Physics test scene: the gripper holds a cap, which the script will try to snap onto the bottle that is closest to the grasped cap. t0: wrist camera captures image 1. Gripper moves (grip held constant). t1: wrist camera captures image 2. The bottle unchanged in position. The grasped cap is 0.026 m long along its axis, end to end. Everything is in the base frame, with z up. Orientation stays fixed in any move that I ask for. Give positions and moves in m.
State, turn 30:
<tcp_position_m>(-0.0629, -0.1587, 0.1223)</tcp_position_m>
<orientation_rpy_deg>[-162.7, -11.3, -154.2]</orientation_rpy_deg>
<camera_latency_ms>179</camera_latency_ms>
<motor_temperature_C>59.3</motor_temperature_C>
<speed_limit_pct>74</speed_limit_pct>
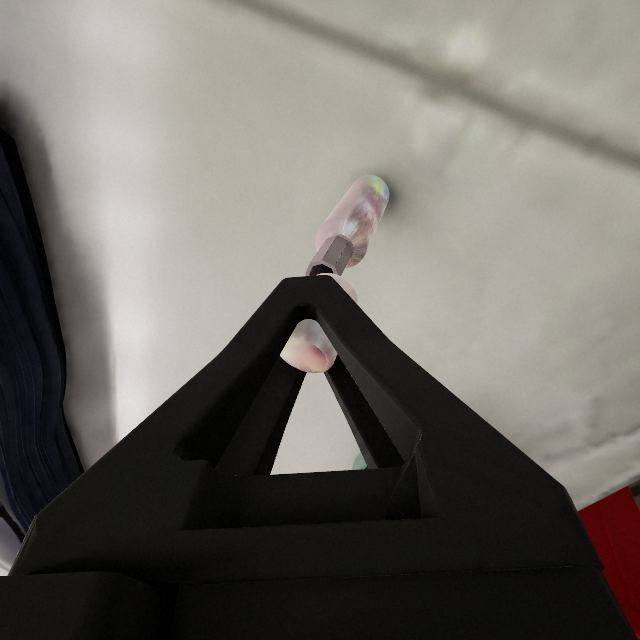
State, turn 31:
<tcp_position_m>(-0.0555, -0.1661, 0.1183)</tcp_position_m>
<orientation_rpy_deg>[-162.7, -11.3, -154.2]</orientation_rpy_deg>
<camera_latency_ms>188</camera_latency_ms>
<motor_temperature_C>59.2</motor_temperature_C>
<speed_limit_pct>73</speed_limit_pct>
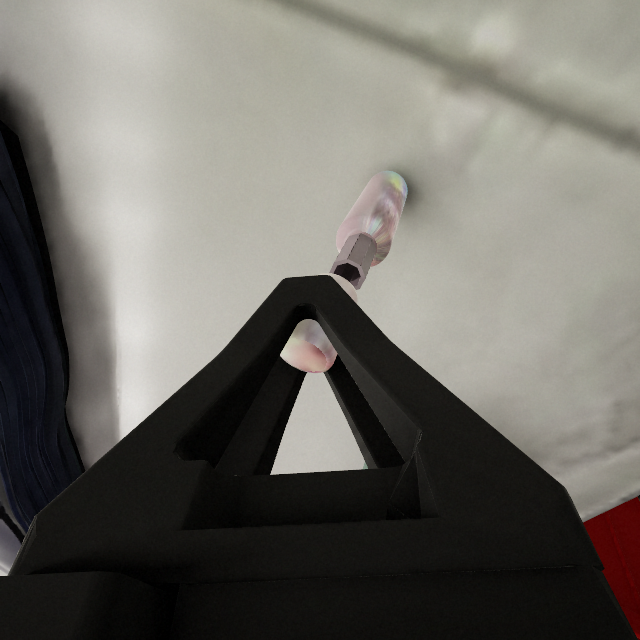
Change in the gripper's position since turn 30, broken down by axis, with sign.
(0.0074, -0.0074, -0.0040)
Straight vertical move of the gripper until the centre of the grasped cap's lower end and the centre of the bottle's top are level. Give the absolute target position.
(-0.0555, -0.1661, 0.1057)
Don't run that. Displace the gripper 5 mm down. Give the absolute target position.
(-0.0555, -0.1661, 0.1133)
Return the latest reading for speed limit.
73%
